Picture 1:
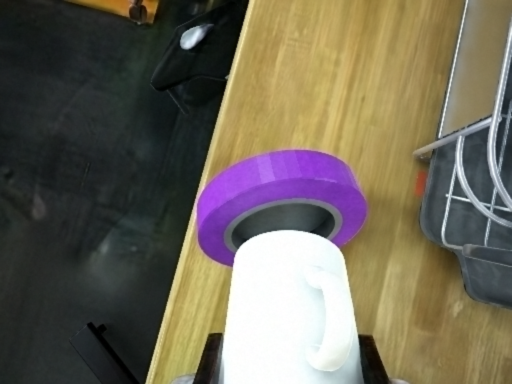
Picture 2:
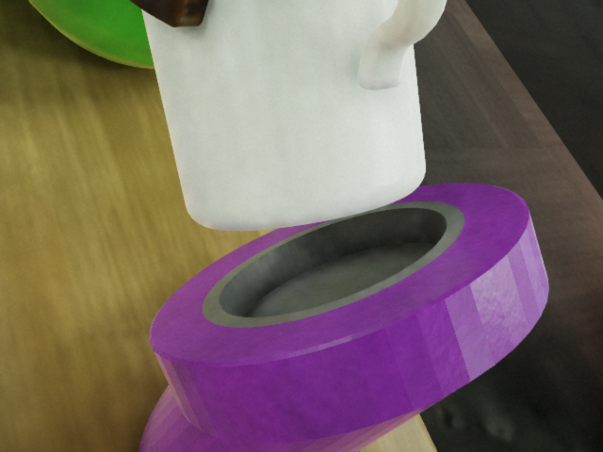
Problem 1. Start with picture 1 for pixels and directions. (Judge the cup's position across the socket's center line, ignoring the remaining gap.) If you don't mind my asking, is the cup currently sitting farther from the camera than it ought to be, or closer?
farther
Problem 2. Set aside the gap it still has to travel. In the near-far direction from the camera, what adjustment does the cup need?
Move it nearer the camera.
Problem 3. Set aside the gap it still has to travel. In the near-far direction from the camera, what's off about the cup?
It's too far from the camera.
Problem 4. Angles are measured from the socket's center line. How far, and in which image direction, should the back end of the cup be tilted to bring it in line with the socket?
9.6° to the right
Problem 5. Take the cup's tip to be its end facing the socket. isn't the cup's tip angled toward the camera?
no
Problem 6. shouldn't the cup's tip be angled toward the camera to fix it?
yes
